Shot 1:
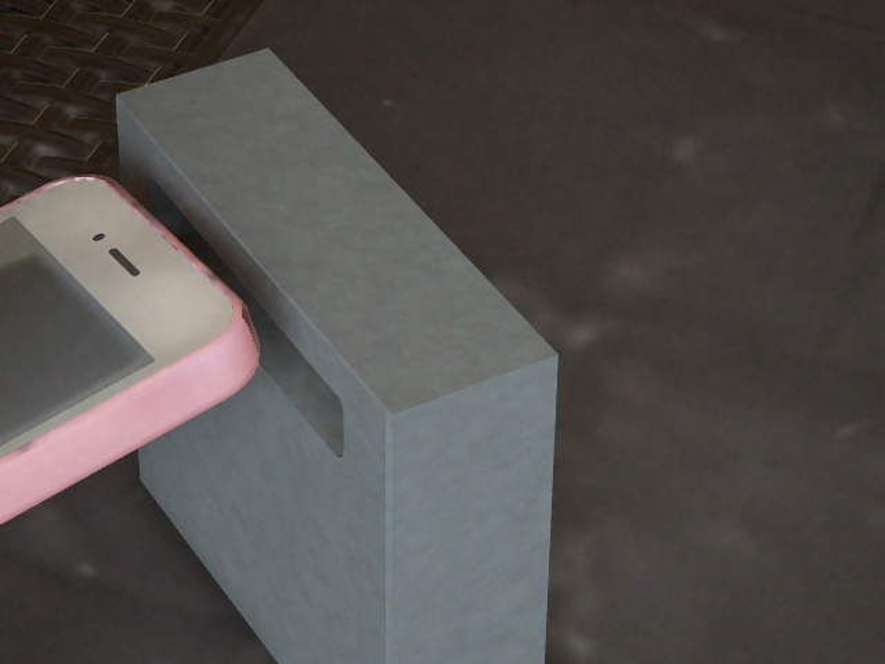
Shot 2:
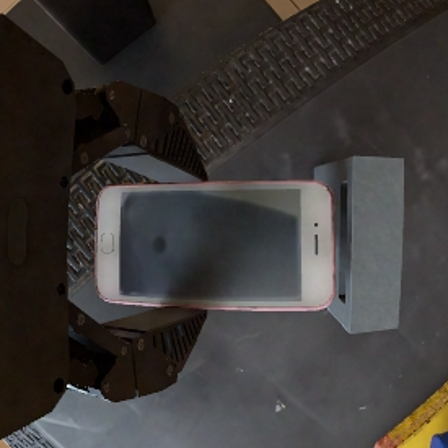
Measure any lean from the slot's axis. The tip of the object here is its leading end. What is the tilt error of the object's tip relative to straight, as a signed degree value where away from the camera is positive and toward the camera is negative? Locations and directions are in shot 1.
-7°
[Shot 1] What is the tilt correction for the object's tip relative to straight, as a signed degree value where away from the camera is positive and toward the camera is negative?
+7°
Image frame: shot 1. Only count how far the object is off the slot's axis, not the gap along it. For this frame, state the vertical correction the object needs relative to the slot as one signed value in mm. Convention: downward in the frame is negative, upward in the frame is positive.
-12.0 mm
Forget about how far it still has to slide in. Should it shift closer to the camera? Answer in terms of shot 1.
No
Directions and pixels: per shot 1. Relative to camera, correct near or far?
Far
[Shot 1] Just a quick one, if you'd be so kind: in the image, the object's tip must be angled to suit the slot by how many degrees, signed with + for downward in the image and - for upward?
+10°
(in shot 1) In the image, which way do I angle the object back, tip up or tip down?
Tip down
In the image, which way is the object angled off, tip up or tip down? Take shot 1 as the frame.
Tip up
